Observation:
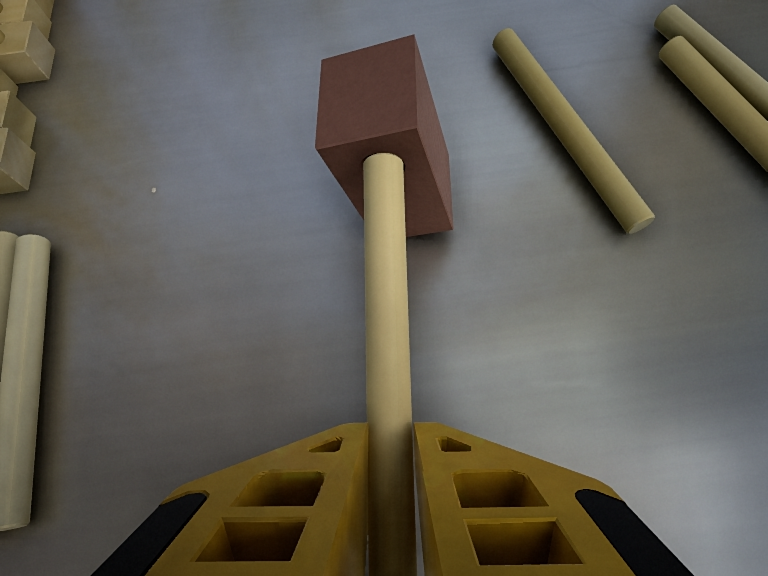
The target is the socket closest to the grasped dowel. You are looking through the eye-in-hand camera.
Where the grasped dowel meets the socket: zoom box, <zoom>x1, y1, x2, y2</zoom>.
<zoom>230, 50, 500, 320</zoom>
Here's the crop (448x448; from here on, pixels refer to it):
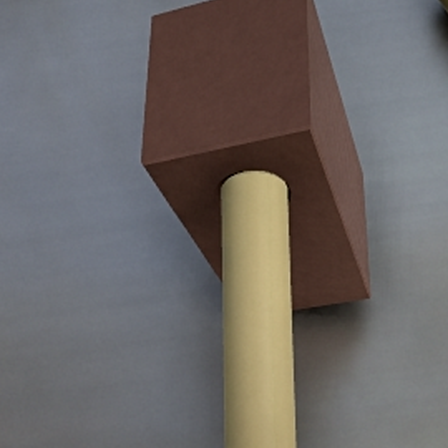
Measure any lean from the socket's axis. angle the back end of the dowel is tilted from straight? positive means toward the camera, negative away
-10°
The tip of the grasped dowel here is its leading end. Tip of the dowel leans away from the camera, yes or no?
No
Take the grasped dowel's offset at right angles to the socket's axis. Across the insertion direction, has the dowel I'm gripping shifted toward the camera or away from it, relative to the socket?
It has shifted toward the camera.
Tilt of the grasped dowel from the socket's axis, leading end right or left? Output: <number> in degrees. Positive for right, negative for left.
-1
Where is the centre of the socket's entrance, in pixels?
(252, 195)
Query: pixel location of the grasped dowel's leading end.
(254, 185)
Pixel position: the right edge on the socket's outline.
(291, 195)
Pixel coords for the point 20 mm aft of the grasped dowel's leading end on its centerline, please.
(257, 323)
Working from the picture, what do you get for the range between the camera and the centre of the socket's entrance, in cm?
12.1 cm
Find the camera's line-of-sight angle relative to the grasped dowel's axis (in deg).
62
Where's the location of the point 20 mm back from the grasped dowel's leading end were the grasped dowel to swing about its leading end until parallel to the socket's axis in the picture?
(253, 312)
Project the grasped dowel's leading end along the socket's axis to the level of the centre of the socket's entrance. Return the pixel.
(254, 156)
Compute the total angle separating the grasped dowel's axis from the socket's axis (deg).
10
